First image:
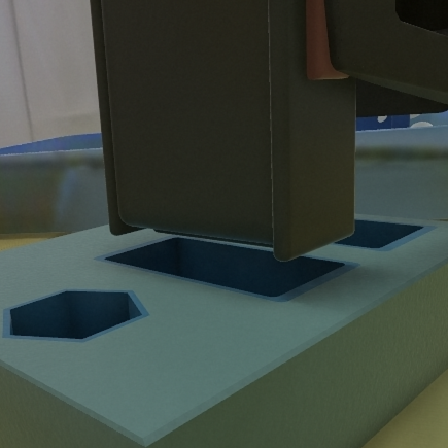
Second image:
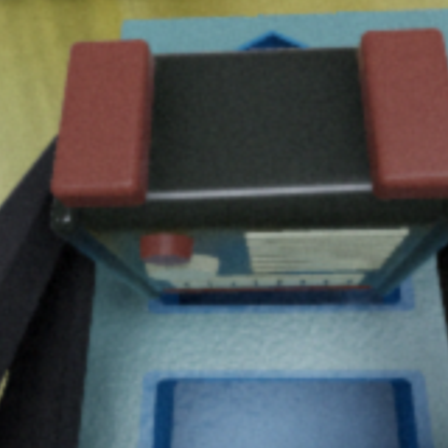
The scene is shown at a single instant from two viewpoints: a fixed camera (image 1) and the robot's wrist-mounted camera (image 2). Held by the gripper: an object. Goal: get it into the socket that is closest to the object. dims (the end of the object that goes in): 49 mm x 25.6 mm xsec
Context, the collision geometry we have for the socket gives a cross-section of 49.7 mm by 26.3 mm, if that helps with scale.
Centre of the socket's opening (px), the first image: [215, 261]
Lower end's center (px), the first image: [222, 240]
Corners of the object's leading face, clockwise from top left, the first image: [110, 239], [180, 221], [354, 240], [286, 269]
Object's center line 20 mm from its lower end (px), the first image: [219, 149]
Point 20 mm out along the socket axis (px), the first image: [211, 173]
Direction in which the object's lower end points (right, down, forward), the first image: [0.08, 0.97, 0.23]
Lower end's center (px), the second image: [265, 234]
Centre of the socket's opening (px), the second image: [278, 241]
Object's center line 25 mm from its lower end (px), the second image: [263, 201]
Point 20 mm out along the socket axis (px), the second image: [277, 216]
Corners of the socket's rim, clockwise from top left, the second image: [167, 184], [387, 180], [401, 304], [160, 306]
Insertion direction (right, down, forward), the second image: [0.06, 0.47, 0.88]
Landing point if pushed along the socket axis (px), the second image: [266, 240]
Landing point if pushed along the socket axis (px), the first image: [223, 262]

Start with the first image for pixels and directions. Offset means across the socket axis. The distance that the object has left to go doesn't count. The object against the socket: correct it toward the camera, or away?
away

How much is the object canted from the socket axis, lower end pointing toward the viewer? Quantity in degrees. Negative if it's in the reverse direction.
1
